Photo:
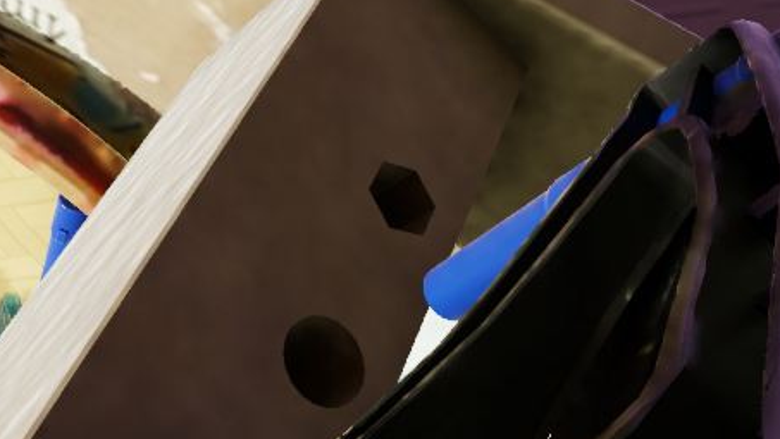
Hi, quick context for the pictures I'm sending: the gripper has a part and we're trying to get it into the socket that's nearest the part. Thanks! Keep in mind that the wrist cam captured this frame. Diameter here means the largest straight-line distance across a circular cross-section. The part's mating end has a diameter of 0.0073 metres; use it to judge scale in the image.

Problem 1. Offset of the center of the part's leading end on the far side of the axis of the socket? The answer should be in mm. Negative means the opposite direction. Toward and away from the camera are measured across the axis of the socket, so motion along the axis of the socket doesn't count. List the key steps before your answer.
Leading end at (445, 295), socket at (325, 361)
Gap along the axis ≈ 20.9 mm
Pushed straight in, it lands at (332, 352)
Its miss has a component of 10.5 px away from the camera
Scale that way ≈ 6.61 px/mm
Offset = 10.5 / 6.61 = 1.6 mm
Answer: 1.6

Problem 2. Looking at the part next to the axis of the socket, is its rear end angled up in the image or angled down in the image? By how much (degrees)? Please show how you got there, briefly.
Leading end at (445, 295)
10 mm back along its center line: (504, 258)
If it were straight, that would be at (507, 264)
The difference has a component of 6.8 px up in the image
At about 9.65 px/mm, that's 6.8 / 9.65 = 0.7 mm
Its rear end leans asin(0.7 / 10) = 4° that way, so its leading end points down in the image
Answer: 4° up

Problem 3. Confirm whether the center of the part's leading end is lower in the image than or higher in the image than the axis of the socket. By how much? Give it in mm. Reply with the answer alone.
0.5 mm higher
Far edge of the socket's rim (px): (358, 344)
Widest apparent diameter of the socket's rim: 96 px
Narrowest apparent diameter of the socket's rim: 76 px
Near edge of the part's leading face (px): (426, 305)
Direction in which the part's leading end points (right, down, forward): [-0.68, 0.41, 0.61]
